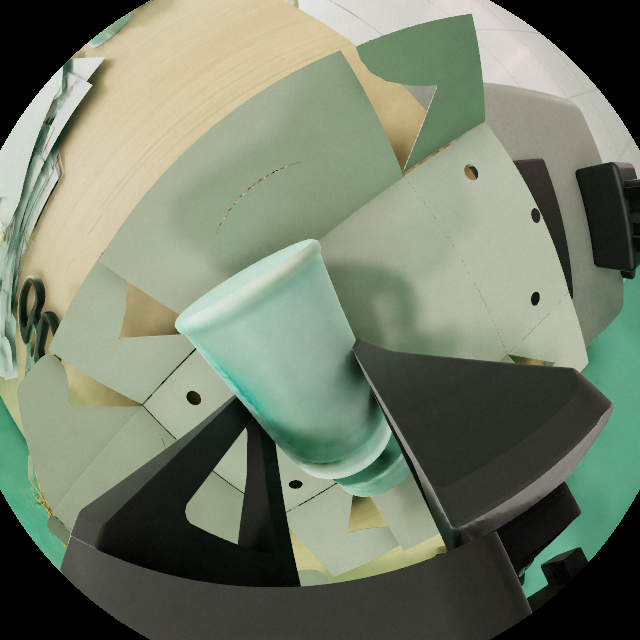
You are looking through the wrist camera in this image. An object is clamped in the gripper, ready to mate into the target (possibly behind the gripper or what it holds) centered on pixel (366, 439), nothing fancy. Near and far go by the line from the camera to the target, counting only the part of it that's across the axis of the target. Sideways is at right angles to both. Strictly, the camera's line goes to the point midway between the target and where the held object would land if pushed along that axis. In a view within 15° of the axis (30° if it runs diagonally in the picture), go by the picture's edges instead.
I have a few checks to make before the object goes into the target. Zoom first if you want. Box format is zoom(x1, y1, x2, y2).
zoom(120, 270, 450, 600)
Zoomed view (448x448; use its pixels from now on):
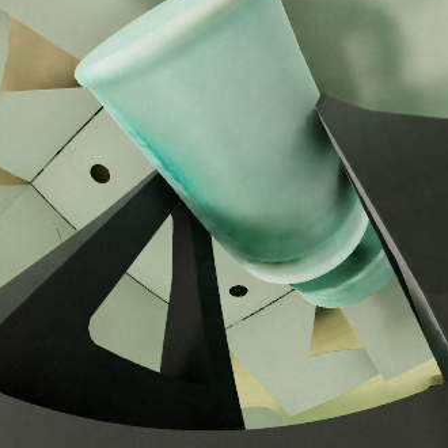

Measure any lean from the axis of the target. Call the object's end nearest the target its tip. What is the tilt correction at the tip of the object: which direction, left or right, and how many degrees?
Right, 9°

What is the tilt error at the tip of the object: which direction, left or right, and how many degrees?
Left, 9°

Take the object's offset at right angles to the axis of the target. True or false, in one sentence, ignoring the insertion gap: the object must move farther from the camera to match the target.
True, it must move farther from the camera.

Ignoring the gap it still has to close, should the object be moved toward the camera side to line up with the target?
No

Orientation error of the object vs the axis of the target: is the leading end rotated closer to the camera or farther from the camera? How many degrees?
farther, 14°

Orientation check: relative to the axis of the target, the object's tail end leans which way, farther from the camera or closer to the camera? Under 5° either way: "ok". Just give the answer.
closer

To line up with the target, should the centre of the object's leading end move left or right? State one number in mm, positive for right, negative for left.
+6.1

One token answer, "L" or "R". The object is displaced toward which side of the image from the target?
L

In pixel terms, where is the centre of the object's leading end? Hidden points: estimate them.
(299, 220)

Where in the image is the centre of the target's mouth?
(335, 229)

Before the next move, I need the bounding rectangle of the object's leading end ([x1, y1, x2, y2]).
[235, 167, 370, 284]

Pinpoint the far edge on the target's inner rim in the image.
(308, 206)

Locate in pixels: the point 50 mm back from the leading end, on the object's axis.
(220, 100)

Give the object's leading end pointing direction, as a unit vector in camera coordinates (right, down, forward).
[0.43, 0.82, 0.38]

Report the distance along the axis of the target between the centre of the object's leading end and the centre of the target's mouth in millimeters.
15.5 mm

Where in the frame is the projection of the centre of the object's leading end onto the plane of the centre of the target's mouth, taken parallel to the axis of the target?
(325, 244)

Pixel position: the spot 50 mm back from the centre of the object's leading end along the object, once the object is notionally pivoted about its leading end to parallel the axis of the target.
(190, 109)

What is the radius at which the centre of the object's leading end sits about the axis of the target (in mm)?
6.5 mm
